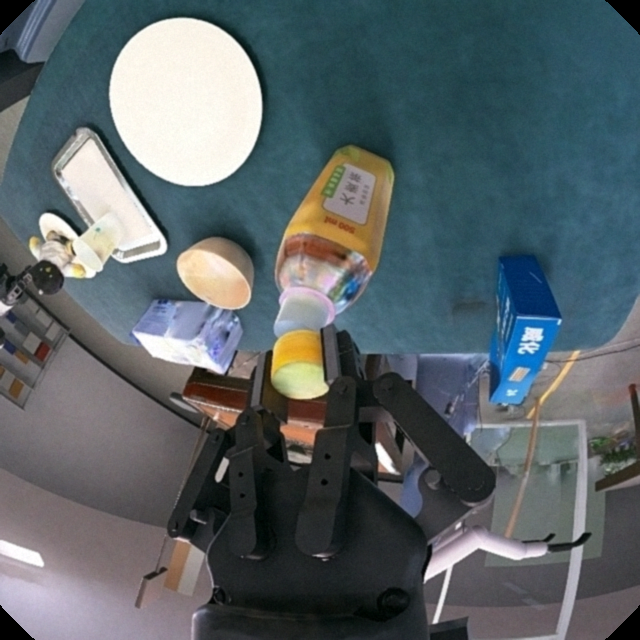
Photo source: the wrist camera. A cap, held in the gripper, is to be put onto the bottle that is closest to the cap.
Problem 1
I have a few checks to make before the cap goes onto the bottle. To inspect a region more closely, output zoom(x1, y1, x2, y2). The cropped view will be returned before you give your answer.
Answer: zoom(250, 290, 370, 410)
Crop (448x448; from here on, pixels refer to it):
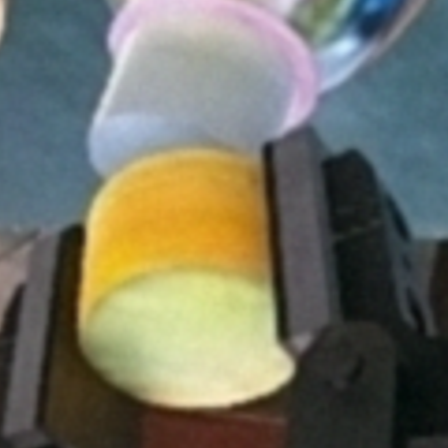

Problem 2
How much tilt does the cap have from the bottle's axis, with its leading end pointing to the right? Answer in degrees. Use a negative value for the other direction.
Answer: -13

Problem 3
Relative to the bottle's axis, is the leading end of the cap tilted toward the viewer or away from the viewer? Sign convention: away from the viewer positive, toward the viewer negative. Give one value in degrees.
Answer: 18

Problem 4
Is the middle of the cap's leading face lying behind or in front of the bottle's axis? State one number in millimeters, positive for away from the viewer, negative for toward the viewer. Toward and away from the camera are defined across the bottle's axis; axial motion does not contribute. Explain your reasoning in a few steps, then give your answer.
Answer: Leading end at (199, 230), bottle at (173, 170)
Gap along the axis ≈ 7.2 mm
Pushed straight on, it lands at (212, 189)
Its miss has a component of 4.3 px away from the viewer
Scale that way ≈ 3.41 px/mm
Offset = 4.3 / 3.41 = 1.3 mm
Final answer: 1.3

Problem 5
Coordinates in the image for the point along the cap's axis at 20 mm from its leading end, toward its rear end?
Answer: (199, 339)

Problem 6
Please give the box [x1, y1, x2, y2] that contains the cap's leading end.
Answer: [88, 147, 310, 301]

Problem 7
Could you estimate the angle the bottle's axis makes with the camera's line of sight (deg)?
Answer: 60°

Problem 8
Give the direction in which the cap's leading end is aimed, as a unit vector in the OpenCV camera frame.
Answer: [-0.04, -0.64, 0.76]

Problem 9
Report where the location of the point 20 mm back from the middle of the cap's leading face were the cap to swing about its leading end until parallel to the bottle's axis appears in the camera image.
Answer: (158, 353)
